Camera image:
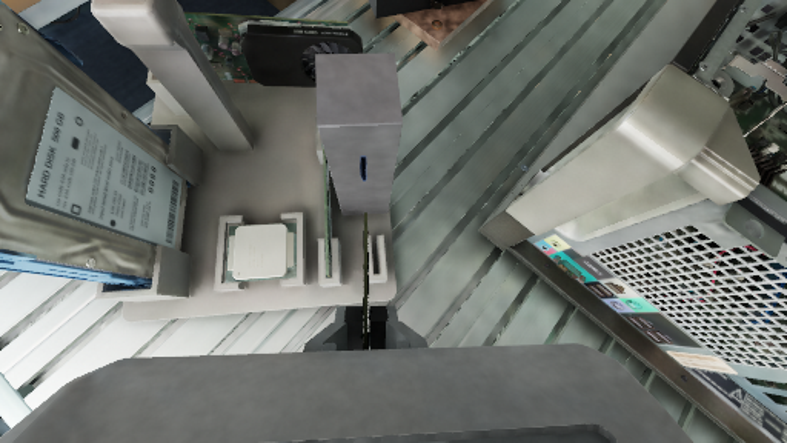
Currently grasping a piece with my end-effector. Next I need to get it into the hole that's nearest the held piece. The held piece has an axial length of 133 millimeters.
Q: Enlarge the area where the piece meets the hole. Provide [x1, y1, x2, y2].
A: [210, 70, 520, 380]
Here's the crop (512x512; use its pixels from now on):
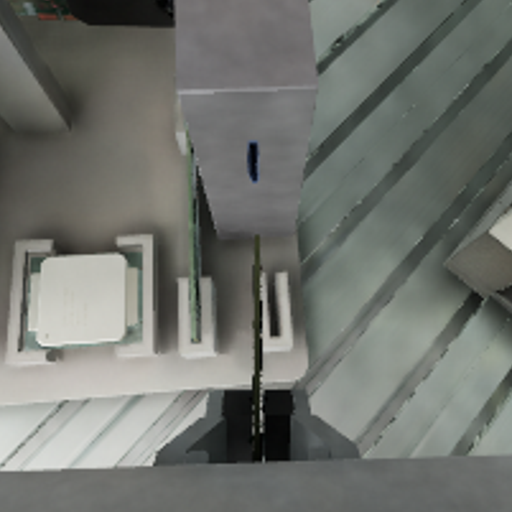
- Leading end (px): (257, 248)
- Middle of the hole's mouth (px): (253, 164)
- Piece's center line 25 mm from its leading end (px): (257, 320)
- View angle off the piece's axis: 74°
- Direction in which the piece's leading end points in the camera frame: [-0.02, -0.96, 0.28]
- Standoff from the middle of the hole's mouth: 33 mm
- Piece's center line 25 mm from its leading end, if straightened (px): (262, 320)
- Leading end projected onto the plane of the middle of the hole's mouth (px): (251, 162)
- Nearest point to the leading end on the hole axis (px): (259, 249)
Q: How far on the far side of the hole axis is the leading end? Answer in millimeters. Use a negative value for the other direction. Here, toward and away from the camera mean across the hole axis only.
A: -2
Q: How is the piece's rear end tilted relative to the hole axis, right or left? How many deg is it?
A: Left, 4°
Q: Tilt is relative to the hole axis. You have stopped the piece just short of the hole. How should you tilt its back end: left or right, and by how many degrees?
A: Right, 4°
